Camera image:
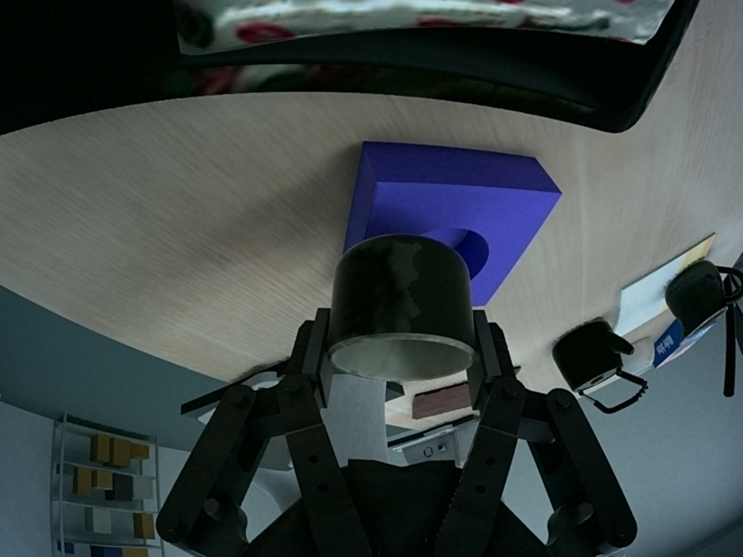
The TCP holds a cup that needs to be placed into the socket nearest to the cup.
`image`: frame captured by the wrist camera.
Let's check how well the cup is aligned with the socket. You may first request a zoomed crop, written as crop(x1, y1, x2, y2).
crop(200, 10, 610, 420)
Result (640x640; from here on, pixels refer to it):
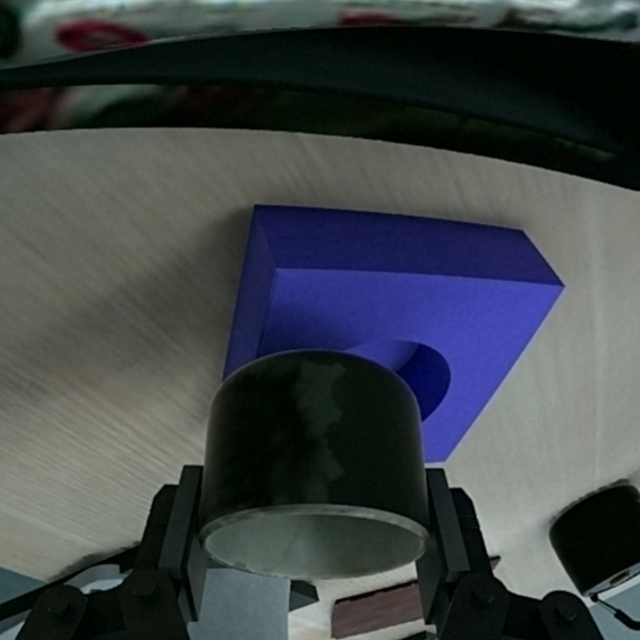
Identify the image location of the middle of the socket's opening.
(366, 403)
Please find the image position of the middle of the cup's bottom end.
(314, 400)
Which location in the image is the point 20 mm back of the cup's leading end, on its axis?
(314, 465)
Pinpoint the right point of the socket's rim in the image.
(450, 373)
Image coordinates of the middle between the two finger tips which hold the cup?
(313, 497)
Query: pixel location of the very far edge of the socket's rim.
(378, 445)
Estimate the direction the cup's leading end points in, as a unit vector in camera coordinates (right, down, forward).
[0.04, -0.86, 0.51]
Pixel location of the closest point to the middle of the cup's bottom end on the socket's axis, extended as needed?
(379, 437)
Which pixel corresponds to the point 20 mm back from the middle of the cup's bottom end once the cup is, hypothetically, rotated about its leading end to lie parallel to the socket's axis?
(332, 460)
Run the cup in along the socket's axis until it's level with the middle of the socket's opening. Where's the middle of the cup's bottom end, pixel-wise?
(302, 362)
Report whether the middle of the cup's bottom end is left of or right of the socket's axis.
Left
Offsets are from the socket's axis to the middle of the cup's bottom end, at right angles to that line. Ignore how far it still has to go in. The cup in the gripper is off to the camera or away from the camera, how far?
To the camera, 31.6 mm.
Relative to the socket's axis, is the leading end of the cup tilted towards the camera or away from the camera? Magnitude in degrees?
1° towards
